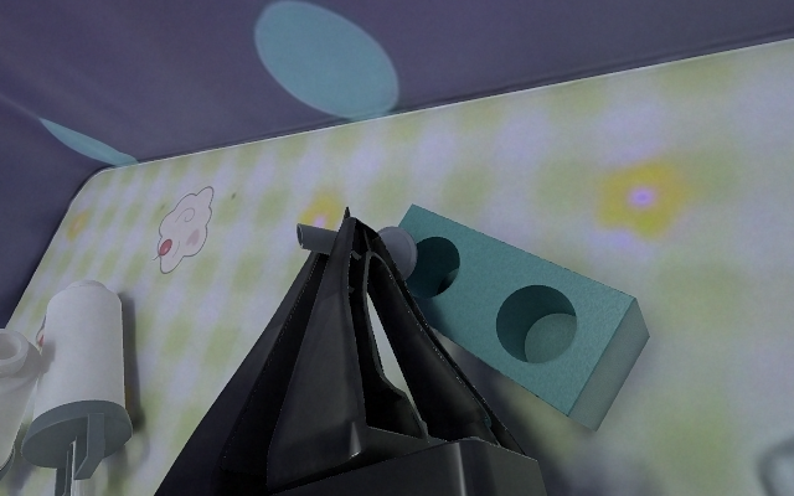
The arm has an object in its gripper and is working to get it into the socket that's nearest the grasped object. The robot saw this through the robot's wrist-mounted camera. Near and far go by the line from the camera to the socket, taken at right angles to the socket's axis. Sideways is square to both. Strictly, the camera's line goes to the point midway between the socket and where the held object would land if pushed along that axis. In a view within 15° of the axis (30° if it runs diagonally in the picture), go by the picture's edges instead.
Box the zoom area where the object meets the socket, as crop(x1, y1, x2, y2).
crop(280, 70, 530, 320)
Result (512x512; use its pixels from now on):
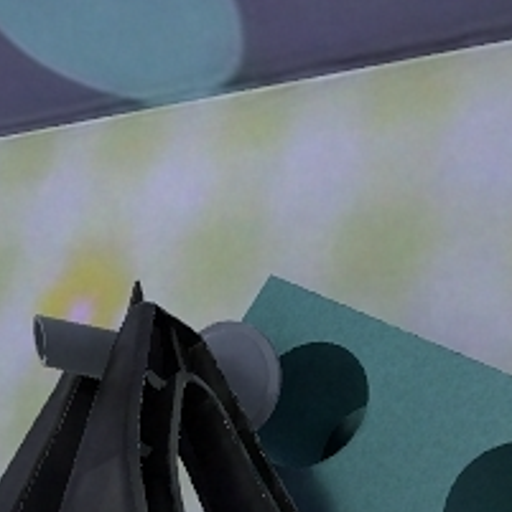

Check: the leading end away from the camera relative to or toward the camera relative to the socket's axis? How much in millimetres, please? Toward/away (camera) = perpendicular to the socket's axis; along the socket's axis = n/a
away, 8 mm

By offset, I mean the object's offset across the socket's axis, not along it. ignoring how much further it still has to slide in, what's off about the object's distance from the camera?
it's too far

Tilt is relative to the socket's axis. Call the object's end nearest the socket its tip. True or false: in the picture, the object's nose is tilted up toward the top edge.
True

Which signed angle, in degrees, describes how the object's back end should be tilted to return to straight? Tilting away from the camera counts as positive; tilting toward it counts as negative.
+11.2°

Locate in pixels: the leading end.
(227, 381)

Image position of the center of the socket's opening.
(306, 403)

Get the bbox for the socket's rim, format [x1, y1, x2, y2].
[247, 341, 368, 467]

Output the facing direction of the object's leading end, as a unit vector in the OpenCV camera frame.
[0.51, 0.13, 0.85]

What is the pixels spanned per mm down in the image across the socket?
5.8

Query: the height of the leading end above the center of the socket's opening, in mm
10 mm

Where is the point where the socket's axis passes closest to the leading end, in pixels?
(277, 380)

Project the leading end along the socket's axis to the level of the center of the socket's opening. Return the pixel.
(258, 403)
